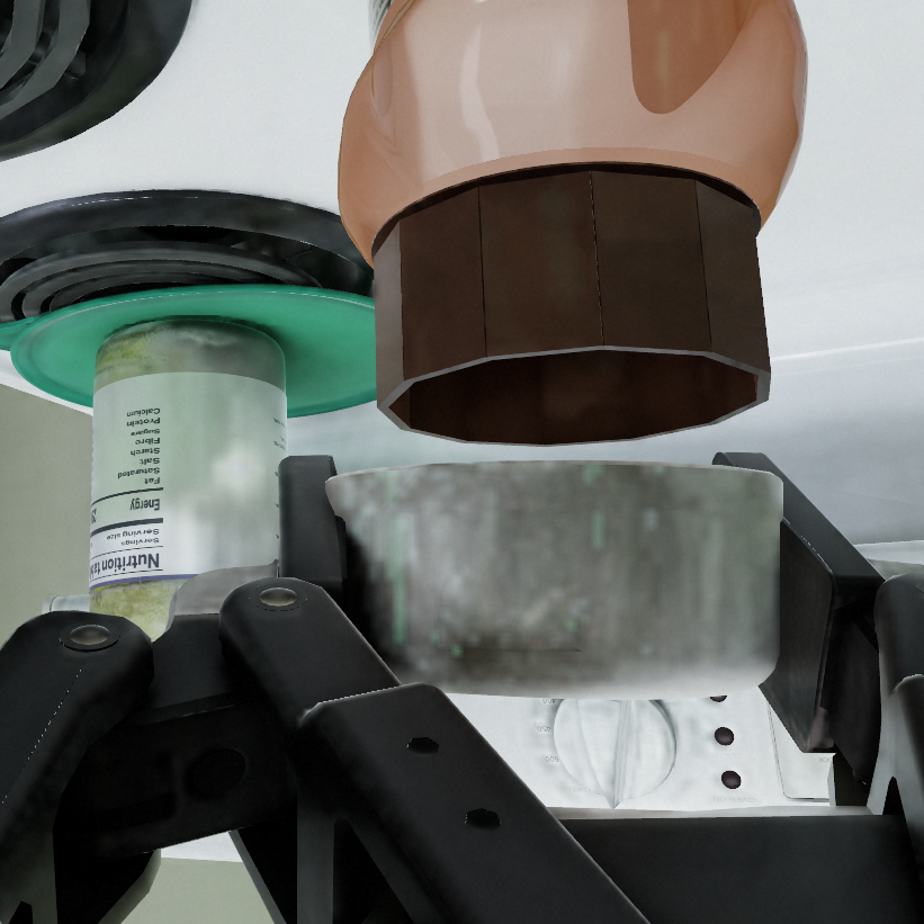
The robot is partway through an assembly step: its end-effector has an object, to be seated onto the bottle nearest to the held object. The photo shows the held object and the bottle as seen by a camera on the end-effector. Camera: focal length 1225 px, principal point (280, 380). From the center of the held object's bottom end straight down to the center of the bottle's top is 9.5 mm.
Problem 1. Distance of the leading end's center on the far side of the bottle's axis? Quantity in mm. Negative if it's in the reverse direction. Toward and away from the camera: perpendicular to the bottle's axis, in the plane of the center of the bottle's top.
0.1

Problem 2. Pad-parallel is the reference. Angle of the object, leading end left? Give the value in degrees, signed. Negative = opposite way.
-1
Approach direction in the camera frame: [0.01, -0.96, 0.28]

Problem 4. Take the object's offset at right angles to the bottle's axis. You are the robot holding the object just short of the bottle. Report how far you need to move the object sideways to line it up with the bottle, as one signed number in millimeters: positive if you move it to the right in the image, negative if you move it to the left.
+3.6 mm

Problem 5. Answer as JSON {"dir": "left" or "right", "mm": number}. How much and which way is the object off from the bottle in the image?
{"dir": "left", "mm": 3.6}
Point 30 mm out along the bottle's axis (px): (585, 651)
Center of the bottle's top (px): (570, 404)
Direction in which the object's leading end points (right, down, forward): [0.01, -0.99, 0.16]
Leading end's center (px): (544, 481)
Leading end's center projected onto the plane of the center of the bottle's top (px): (541, 406)

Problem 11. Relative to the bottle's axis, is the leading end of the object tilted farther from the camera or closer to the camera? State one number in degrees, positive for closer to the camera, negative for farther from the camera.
6
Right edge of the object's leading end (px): (780, 480)

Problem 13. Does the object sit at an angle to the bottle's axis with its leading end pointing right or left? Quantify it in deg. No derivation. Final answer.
2° right

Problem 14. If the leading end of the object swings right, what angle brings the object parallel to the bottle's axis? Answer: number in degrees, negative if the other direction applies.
-2
